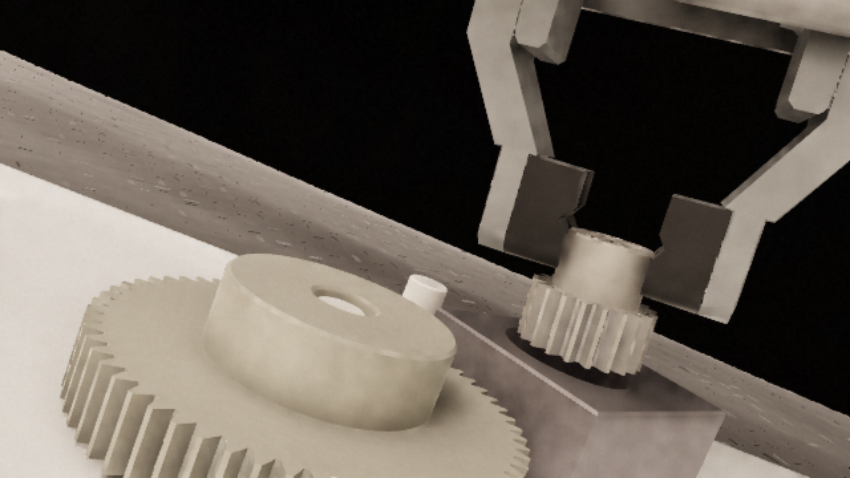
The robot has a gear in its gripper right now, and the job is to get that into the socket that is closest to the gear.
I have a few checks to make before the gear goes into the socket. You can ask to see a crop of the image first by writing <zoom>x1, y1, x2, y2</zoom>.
<zoom>490, 220, 730, 460</zoom>
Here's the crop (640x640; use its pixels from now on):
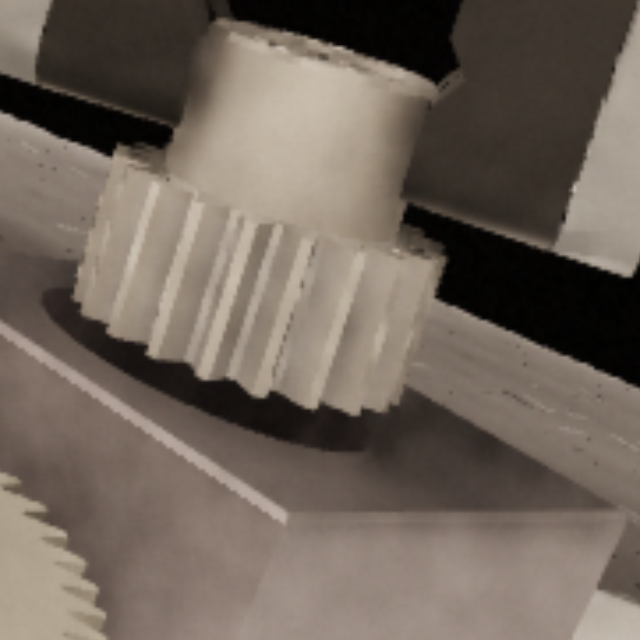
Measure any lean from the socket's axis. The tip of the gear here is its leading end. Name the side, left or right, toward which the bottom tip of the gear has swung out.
right
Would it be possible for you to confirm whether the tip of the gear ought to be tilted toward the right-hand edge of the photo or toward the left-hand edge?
It ought to be tilted toward the left-hand edge.
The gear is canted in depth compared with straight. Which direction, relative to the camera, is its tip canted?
Away from the camera
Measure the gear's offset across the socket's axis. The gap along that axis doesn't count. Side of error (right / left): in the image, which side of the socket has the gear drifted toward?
Right
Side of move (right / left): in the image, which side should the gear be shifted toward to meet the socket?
Left
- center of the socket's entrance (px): (205, 365)
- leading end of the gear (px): (233, 343)
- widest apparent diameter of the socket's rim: 361 px
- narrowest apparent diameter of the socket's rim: 79 px
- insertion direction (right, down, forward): [-0.36, 0.92, 0.15]
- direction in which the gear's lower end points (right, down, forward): [-0.26, 0.95, 0.16]
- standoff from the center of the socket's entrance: 2.8 mm
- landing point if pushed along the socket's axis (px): (217, 380)
